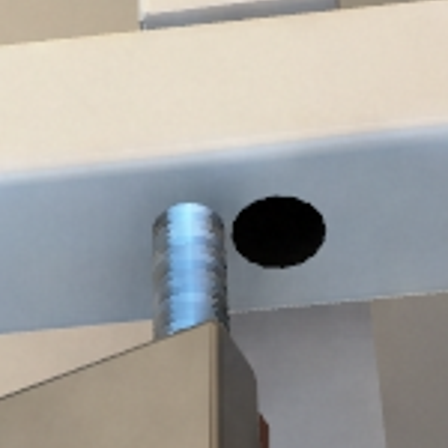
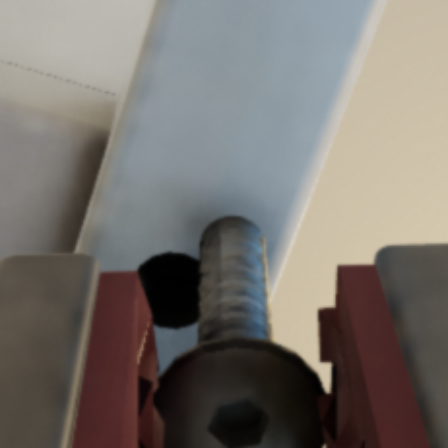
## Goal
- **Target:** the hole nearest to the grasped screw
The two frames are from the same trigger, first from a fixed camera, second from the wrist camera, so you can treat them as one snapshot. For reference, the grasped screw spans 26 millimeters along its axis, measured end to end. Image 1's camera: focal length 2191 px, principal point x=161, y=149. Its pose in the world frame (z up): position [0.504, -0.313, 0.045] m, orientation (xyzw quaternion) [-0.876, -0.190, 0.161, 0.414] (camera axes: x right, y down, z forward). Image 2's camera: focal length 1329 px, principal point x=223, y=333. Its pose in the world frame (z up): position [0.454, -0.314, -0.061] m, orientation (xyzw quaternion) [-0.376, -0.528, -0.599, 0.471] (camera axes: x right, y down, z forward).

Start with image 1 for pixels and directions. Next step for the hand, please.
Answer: Shift the grasped screw 6.0 mm right and 2.4 mm away from the camera. Then push it straight in.
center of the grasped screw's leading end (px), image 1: x=188, y=225
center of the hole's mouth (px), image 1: x=278, y=232
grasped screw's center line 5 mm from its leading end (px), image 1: x=189, y=275
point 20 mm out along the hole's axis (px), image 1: x=296, y=445
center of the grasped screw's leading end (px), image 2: x=232, y=242
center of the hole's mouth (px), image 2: x=172, y=291
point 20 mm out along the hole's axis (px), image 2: x=166, y=429
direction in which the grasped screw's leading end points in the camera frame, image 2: [-0.01, -0.45, 0.89]
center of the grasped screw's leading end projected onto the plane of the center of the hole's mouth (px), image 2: x=231, y=234
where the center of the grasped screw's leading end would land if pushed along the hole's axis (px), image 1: x=188, y=209
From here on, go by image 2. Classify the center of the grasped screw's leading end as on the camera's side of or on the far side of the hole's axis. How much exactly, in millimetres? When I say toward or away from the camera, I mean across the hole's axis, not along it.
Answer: camera's side, 4.7 mm
